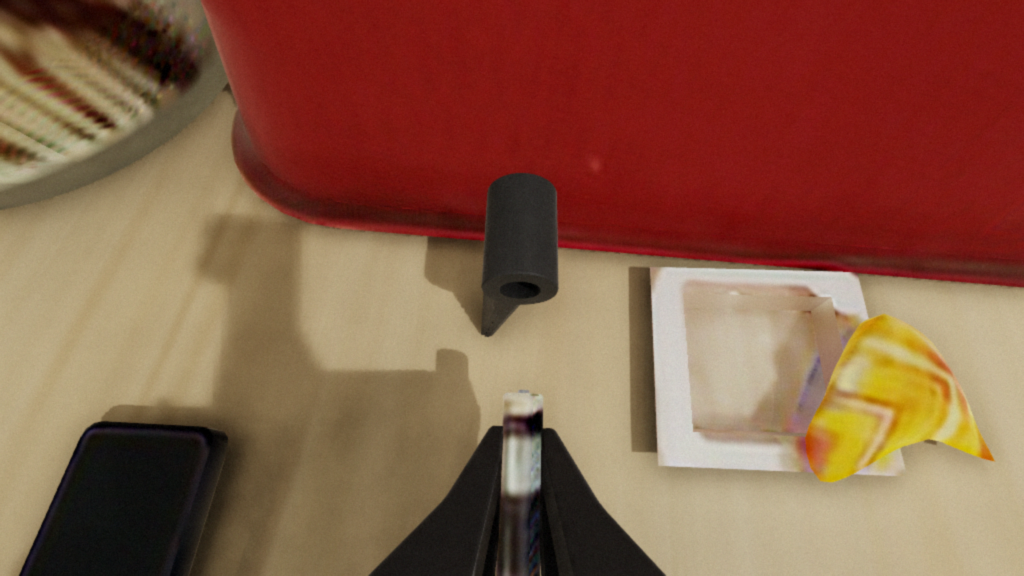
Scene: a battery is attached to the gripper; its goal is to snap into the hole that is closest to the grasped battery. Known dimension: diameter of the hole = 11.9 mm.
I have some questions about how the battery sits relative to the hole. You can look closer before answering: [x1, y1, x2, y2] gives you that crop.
[350, 256, 670, 576]
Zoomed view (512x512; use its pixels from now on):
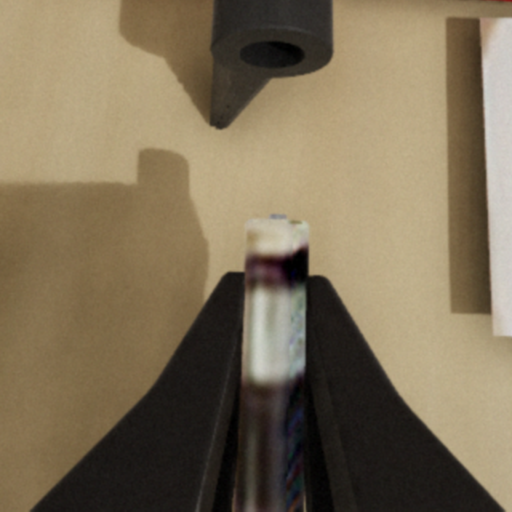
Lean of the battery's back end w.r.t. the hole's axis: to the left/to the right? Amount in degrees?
1 deg left
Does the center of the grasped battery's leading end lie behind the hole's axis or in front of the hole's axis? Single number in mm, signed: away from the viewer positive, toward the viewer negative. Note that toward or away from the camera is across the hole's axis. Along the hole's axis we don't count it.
-0.3
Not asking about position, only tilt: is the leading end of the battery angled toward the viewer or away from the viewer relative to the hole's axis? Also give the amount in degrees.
8 deg toward
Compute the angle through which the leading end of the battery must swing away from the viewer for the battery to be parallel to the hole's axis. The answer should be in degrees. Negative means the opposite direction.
+8
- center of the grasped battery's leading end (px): [277, 214]
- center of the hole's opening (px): [271, 55]
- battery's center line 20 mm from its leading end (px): [273, 347]
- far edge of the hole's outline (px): [271, 68]
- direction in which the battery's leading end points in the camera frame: [0.04, -0.96, 0.29]
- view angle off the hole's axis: 66 deg
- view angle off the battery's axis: 87 deg
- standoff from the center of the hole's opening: 28.5 mm
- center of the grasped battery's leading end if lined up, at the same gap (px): [268, 214]
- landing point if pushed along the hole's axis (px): [280, 54]
